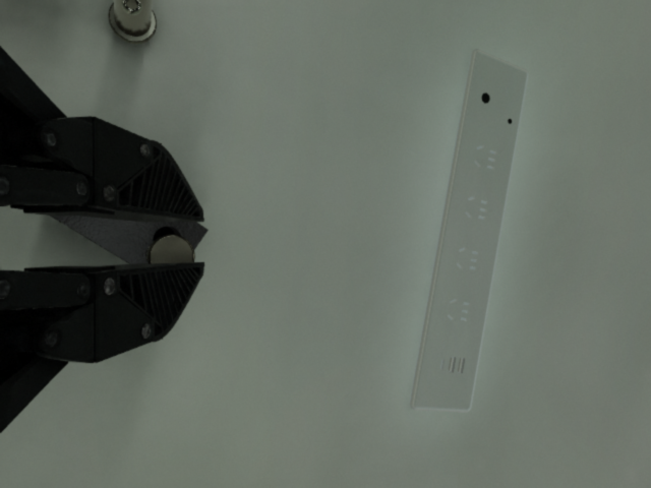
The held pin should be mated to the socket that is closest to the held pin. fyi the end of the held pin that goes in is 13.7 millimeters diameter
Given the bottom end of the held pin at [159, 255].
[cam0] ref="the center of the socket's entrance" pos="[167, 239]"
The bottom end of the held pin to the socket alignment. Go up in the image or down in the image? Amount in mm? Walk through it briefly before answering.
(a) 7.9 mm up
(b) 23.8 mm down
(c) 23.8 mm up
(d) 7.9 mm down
Leading end at [159, 255], socket at [167, 239]
Gap along the axis ≈ 2.6 mm
Pushed straight in, it lands at [159, 255]
Its miss has a component of 14.9 px down in the image
Scale that way ≈ 1.89 px/mm
Offset = 14.9 / 1.89 = 7.9 mm
So: a
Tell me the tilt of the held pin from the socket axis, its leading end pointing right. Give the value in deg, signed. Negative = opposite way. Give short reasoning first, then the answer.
Leading end at [159, 255]
50 mm back along its center line: [168, 256]
If it were straight, that would be at [166, 263]
The difference has a component of 2.7 px right
At about 2.49 px/mm, that's 2.7 / 2.49 = 1.1 mm
Its rear end leans asin(1.1 / 50) = 1° that way, so its leading end points left
So: -1
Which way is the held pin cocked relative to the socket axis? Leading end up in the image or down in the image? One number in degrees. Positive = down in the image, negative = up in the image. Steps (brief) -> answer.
Leading end at [159, 255]
50 mm back along its center line: [168, 256]
If it were straight, that would be at [166, 263]
The difference has a component of 6.8 px up in the image
At about 2.35 px/mm, that's 6.8 / 2.35 = 2.9 mm
Its rear end leans asin(2.9 / 50) = 3° that way, so its leading end points down in the image
So: 3
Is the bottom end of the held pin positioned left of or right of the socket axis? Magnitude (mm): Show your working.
Leading end at [159, 255], socket at [167, 239]
Gap along the axis ≈ 2.6 mm
Pushed straight in, it lands at [159, 255]
Its miss has a component of 8.6 px left
Scale that way ≈ 2.0 px/mm
Offset = 8.6 / 2.0 = 4.3 mm
So: Left, 4.3 mm
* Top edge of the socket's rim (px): [167, 226]
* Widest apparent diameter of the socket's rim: 29 px
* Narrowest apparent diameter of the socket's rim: 27 px
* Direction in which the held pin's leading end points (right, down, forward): [-0.40, 0.02, 0.91]
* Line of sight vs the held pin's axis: 4°
